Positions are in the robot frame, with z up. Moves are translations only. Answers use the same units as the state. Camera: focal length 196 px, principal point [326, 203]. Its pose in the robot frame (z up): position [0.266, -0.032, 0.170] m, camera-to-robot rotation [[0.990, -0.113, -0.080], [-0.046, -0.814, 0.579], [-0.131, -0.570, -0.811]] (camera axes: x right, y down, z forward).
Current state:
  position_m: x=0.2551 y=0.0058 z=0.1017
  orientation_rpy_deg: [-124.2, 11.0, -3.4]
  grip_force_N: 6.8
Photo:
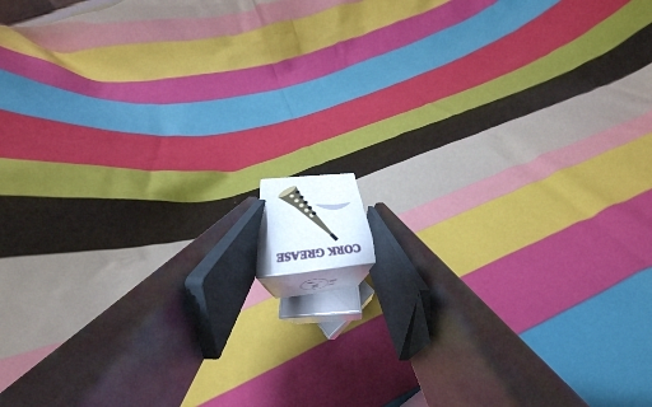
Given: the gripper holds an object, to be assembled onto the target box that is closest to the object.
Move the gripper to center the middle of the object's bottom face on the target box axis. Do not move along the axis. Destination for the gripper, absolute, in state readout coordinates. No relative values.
x=0.2572 y=-0.0006 z=0.1017
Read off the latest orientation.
[-124.2, 11.0, -3.4]
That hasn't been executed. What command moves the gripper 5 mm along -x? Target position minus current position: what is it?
x=-0.0050 y=0.0000 z=0.0000
